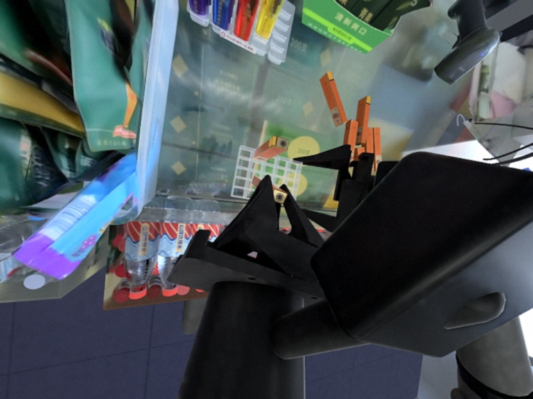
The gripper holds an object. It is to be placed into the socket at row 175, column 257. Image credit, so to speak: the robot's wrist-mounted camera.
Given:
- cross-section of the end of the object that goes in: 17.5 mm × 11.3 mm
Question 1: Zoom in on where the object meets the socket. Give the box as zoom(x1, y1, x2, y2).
zoom(210, 120, 310, 220)
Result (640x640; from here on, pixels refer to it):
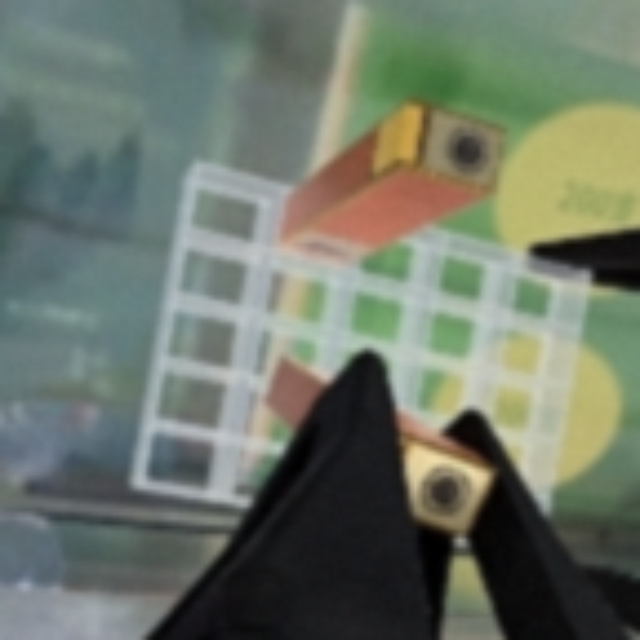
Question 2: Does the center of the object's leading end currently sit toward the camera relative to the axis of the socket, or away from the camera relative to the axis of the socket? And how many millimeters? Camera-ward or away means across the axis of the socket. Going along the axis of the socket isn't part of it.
Toward, 3.1 mm
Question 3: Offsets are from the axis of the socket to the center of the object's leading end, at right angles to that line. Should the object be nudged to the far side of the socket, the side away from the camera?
Yes
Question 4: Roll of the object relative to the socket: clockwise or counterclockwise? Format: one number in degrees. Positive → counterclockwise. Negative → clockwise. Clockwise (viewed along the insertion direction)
-9.1
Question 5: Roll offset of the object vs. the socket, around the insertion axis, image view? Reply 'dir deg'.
cw 9.1
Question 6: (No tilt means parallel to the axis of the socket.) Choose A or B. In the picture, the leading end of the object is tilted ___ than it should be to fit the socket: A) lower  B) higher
B
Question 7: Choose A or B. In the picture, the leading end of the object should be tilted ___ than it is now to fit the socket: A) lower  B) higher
A
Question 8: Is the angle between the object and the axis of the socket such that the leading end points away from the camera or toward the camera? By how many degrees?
Away, 7.4 degrees
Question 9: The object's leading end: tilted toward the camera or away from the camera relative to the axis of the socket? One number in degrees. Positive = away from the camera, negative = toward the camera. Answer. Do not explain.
+7.4
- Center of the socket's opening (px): [300, 354]
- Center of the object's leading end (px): [309, 393]
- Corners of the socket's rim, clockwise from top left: [265, 315], [344, 334], [334, 392], [254, 374]
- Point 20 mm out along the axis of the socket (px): [328, 346]
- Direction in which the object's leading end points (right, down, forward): [-0.25, -0.26, 0.93]
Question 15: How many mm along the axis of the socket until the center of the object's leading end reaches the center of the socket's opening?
Hard to tell from this far: probably 4 to 29 mm. A closer look would settle it.
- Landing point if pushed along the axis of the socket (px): [295, 395]
